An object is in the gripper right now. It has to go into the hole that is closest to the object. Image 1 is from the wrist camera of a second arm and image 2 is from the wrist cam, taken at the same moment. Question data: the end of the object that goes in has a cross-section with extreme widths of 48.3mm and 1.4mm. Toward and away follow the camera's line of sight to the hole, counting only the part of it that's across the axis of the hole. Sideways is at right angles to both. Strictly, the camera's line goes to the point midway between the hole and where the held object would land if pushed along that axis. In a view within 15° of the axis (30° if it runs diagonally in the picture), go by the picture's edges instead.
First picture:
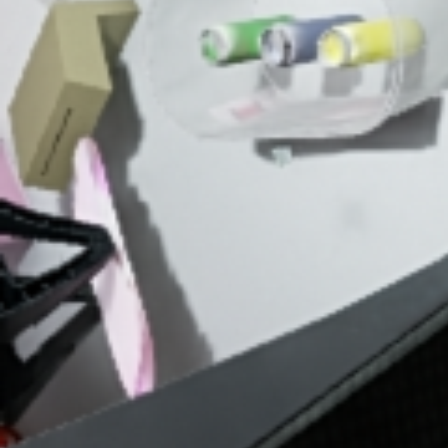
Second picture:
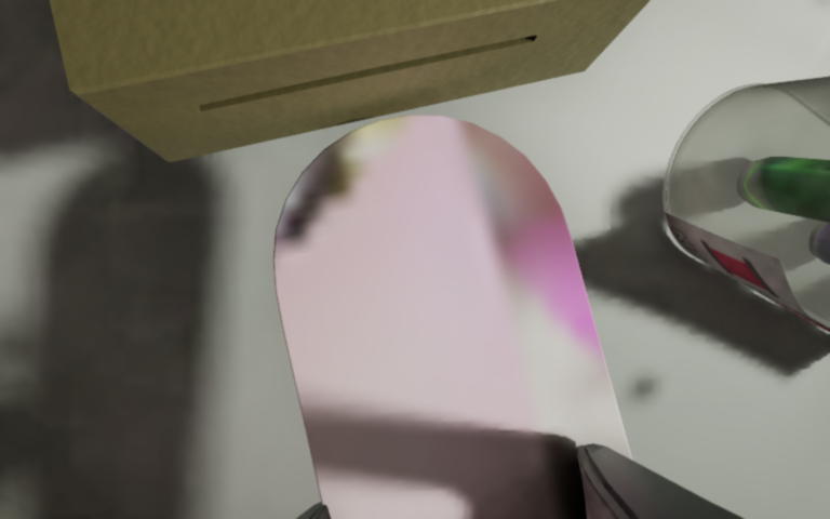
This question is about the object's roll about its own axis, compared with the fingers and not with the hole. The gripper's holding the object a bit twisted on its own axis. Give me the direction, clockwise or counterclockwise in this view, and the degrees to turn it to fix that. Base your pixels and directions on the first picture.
Counterclockwise, 9°
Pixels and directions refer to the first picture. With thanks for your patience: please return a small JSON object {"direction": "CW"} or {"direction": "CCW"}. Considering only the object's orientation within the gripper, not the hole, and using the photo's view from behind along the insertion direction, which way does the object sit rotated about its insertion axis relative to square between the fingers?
{"direction": "CW"}
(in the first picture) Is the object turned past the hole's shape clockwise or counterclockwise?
counterclockwise
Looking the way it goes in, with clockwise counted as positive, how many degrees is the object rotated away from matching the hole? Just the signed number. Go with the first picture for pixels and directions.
-5
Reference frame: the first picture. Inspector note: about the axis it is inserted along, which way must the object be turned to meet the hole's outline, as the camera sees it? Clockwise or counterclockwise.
clockwise
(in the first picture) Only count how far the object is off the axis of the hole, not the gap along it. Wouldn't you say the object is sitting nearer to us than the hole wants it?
No
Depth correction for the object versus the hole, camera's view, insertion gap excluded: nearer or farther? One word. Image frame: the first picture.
nearer
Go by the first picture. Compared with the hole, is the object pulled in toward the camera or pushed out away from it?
Pushed out
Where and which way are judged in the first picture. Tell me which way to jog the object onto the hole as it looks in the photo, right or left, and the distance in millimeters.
Left, 10.5 millimeters
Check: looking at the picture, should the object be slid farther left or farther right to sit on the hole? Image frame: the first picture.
Farther left
